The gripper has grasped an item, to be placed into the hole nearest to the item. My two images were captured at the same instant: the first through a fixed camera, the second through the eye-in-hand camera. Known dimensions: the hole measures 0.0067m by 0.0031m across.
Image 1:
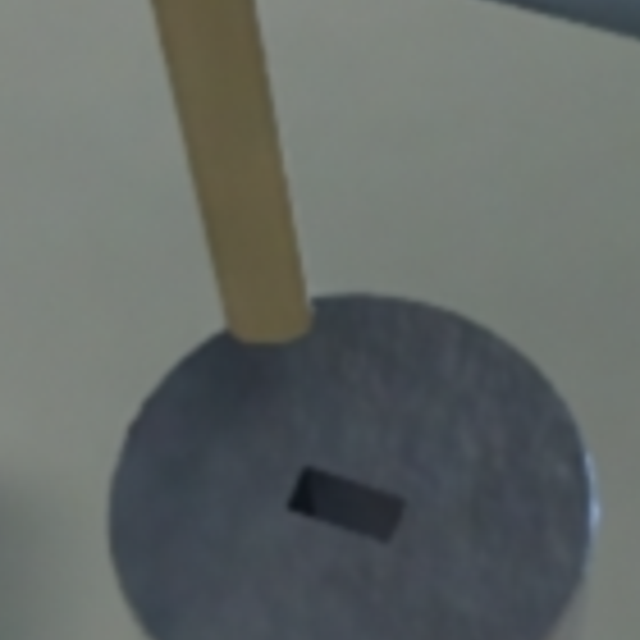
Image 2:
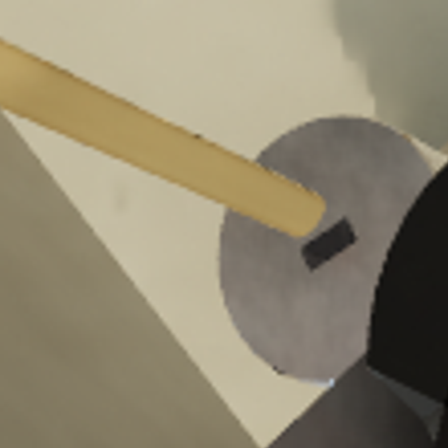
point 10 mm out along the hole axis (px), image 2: (282, 225)
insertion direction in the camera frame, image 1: [0.23, 0.39, 0.89]
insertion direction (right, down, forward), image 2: [0.55, 0.39, 0.74]
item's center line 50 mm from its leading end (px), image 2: (25, 85)
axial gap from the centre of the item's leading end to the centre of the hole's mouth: 13.7 mm

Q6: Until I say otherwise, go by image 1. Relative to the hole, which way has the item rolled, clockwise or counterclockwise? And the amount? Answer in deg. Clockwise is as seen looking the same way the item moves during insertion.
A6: counterclockwise, 25 degrees

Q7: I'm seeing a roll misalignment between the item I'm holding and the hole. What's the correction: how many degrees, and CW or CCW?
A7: 25° CW
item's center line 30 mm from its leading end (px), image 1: (212, 40)
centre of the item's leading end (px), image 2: (314, 218)
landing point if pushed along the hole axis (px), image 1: (288, 431)

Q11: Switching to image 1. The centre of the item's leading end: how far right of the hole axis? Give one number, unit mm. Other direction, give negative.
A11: -2.8

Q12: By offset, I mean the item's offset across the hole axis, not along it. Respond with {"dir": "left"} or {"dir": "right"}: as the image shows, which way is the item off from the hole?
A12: {"dir": "left"}
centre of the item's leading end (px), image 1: (273, 334)
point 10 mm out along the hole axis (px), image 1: (338, 437)
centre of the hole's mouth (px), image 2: (328, 244)
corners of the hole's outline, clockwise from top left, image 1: (304, 465), (408, 500), (389, 544), (285, 508)
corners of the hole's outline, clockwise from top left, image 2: (299, 248), (346, 216), (358, 240), (310, 272)
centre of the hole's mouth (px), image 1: (346, 504)

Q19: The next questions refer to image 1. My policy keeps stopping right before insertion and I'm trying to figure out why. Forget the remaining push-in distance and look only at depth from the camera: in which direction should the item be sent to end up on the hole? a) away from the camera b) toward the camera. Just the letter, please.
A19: b

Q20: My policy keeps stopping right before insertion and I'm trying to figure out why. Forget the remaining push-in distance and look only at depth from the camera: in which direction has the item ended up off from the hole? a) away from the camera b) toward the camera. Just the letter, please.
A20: a

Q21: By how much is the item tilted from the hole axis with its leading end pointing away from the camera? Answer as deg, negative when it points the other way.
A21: -2
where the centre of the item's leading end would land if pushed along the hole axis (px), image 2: (377, 245)
